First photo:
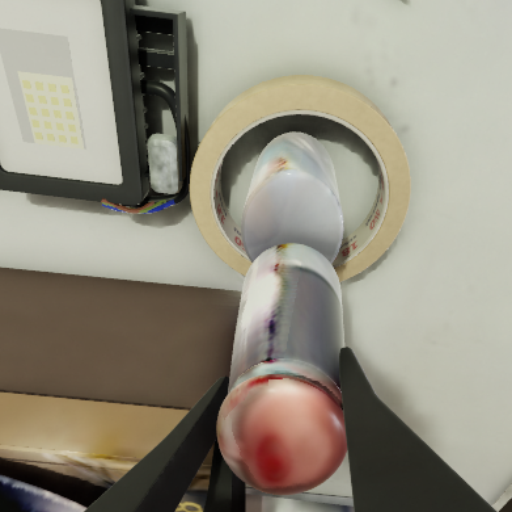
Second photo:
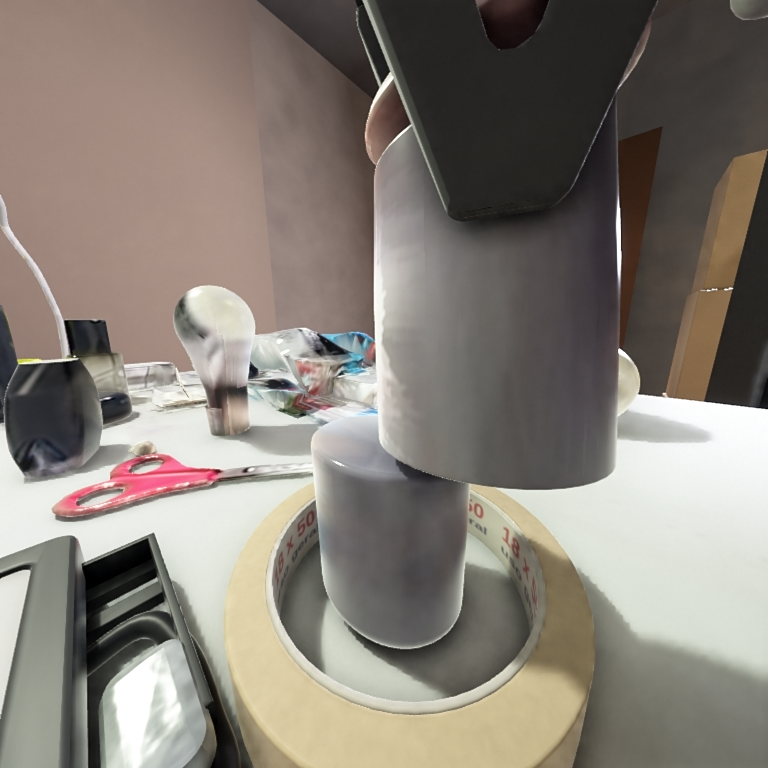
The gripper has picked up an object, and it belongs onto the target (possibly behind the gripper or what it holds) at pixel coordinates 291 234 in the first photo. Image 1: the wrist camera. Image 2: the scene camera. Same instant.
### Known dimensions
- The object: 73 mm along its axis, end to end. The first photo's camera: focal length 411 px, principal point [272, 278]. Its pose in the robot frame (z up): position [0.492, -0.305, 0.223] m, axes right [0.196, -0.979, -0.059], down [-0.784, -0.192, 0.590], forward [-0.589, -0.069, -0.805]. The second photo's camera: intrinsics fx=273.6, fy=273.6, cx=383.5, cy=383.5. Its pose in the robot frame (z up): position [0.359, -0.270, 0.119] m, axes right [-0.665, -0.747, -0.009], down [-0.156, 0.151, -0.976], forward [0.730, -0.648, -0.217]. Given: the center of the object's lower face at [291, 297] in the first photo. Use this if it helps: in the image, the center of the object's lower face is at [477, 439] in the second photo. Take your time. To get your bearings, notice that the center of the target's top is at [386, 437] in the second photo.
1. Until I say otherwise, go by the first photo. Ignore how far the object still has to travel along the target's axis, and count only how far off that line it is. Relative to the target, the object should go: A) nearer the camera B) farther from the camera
A
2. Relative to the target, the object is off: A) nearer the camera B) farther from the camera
B
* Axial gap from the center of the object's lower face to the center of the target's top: 5.7 mm
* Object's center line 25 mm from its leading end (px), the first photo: [289, 338]
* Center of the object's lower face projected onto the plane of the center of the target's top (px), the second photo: [476, 462]
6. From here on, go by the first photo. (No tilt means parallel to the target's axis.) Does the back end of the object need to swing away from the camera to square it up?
Yes
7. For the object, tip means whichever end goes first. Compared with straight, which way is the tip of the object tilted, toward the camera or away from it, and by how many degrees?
Away from the camera, 4°
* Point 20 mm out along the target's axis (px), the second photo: [386, 370]
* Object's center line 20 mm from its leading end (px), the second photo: [477, 354]
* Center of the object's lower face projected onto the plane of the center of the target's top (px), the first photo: [291, 288]
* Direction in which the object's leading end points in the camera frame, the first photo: [0.06, -0.54, 0.84]
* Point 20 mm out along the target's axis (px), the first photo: [290, 263]
